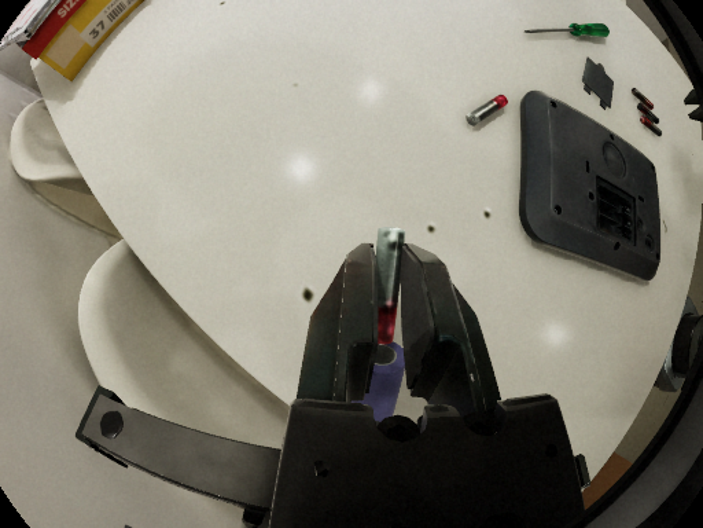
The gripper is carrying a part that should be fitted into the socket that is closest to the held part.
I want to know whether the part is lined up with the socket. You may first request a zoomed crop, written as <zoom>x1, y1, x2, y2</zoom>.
<zoom>310, 230, 460, 380</zoom>
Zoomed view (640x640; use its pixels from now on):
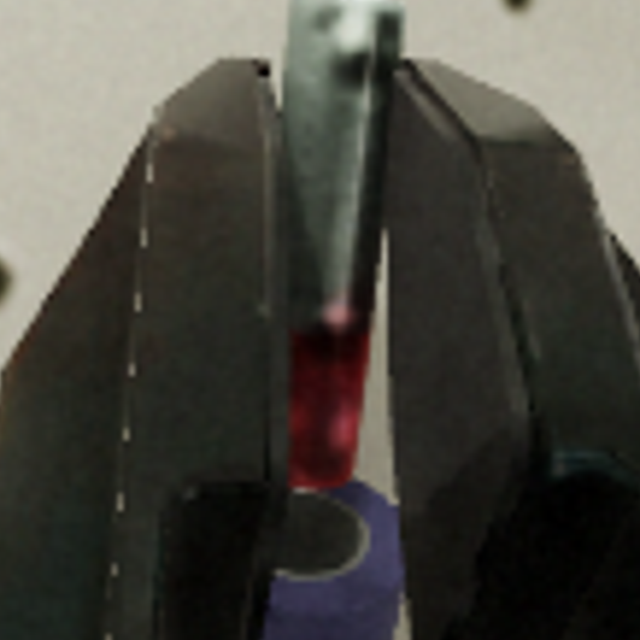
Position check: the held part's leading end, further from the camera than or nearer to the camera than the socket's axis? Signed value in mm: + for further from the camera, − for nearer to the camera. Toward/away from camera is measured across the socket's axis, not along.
-0.2
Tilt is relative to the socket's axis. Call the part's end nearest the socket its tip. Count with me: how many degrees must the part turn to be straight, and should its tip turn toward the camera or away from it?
17 degrees, away from the camera.
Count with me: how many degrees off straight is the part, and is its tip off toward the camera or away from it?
17 degrees, toward the camera.
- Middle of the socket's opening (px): (299, 532)
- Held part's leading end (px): (296, 485)
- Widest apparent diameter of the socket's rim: 127 px
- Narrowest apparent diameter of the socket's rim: 80 px
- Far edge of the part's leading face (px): (299, 467)
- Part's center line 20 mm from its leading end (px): (321, 272)
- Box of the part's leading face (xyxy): [241, 466, 350, 505]
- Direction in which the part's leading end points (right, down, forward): [-0.09, 0.99, 0.08]
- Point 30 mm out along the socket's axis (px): (341, 249)
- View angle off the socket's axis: 50°
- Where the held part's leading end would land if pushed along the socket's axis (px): (289, 531)
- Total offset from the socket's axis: 1.0 mm
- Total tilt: 18°
